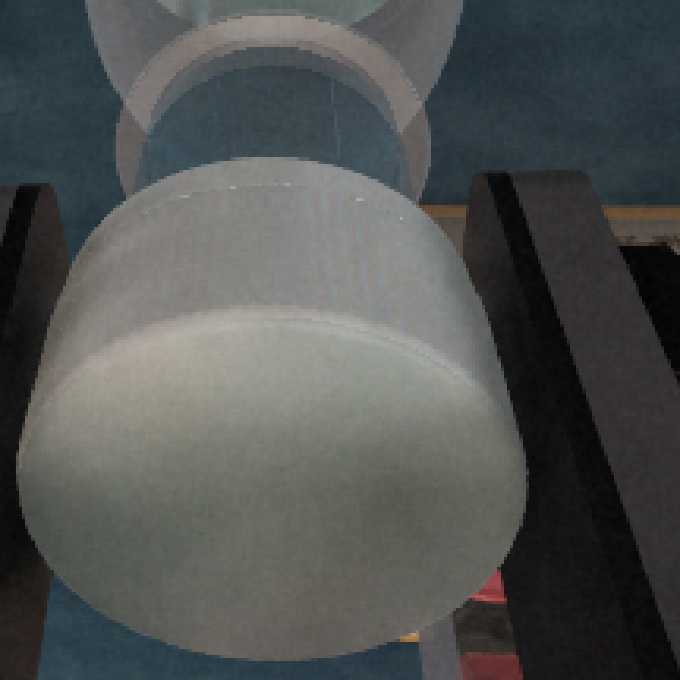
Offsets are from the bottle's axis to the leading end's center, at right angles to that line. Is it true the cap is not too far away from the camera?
Yes
